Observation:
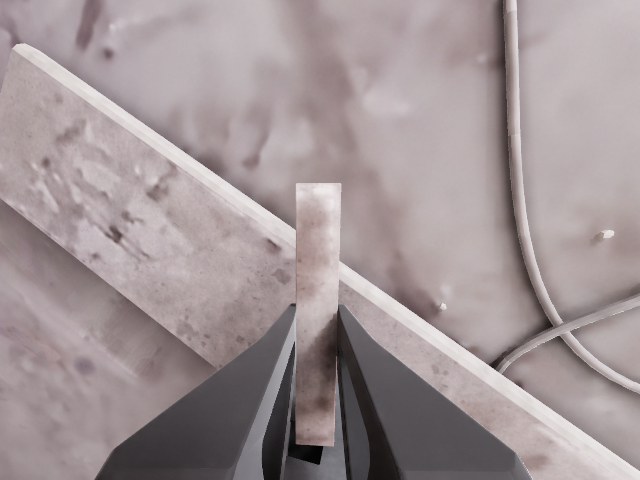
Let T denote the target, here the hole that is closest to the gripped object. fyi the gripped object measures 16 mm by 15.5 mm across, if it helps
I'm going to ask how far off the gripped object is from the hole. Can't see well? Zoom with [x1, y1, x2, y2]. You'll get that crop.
[210, 260, 430, 480]
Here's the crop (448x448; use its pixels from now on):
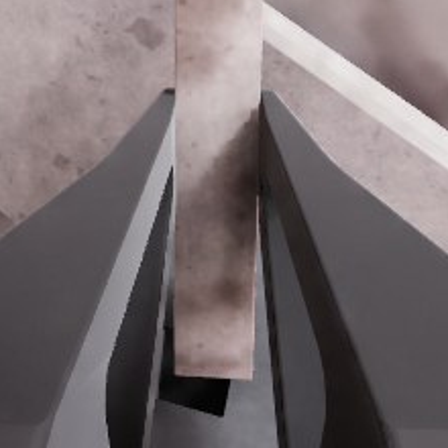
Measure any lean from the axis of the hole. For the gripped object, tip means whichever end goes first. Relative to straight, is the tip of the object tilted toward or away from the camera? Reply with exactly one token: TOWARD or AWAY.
TOWARD
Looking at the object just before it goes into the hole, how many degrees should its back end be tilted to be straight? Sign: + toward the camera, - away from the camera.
+4°
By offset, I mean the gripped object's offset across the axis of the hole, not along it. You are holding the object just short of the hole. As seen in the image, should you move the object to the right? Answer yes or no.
No
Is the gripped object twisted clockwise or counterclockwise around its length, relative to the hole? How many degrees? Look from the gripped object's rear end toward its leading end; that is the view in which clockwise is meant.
Counterclockwise, 9°
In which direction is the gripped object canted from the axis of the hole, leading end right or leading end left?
Right
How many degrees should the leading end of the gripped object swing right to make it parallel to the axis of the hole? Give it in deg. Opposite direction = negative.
-6
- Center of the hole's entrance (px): (192, 368)
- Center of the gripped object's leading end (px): (214, 347)
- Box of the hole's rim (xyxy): [141, 325, 237, 417]
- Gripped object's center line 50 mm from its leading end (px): (218, 130)
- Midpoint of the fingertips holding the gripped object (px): (218, 113)
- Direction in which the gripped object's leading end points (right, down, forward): [-0.02, 0.99, 0.17]
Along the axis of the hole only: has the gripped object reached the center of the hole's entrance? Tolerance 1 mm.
No
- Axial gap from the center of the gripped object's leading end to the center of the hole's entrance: 6.4 mm
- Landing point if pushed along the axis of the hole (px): (211, 370)
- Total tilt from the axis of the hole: 7°
